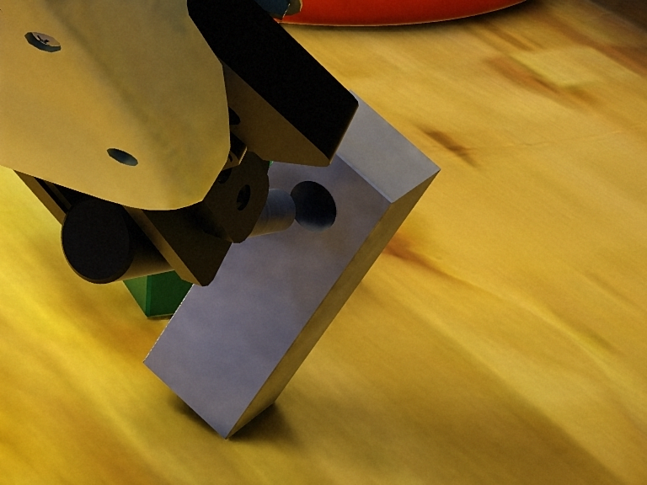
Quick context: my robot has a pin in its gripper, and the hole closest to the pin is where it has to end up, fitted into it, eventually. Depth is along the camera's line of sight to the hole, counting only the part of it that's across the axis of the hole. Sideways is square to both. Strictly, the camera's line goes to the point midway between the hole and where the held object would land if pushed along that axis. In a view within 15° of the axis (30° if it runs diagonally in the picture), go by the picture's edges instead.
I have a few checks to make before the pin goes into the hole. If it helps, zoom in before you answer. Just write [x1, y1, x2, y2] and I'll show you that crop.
[250, 130, 380, 260]
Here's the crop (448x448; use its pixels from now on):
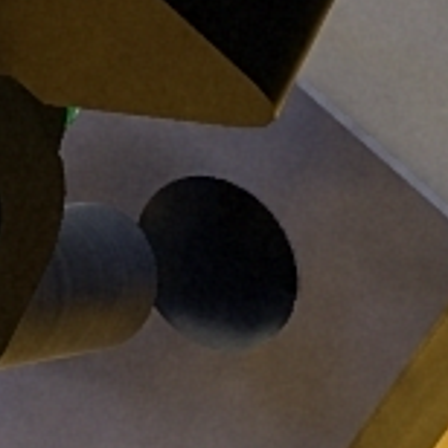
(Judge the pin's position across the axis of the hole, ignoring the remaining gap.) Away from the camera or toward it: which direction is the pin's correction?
Toward the camera.
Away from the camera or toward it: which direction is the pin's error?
Away from the camera.
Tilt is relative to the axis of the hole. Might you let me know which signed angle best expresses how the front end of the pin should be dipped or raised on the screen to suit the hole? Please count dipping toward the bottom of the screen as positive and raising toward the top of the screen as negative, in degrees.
-11°
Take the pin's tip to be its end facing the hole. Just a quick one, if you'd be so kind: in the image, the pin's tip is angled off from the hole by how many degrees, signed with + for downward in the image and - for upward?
+11°
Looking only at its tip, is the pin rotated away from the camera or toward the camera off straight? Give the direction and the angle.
Away from the camera, 11°
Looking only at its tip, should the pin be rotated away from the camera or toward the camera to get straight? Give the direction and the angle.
Toward the camera, 11°
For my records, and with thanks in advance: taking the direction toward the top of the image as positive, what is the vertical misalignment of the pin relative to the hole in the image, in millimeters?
+3.6 mm
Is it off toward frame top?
Yes
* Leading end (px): [102, 274]
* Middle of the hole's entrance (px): [215, 264]
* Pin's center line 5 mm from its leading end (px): [65, 280]
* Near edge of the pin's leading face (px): [159, 240]
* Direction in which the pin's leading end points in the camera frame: [0.46, -0.09, 0.88]
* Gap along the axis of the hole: 9.9 mm
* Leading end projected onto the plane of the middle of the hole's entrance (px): [177, 226]
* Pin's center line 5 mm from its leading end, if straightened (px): [63, 299]
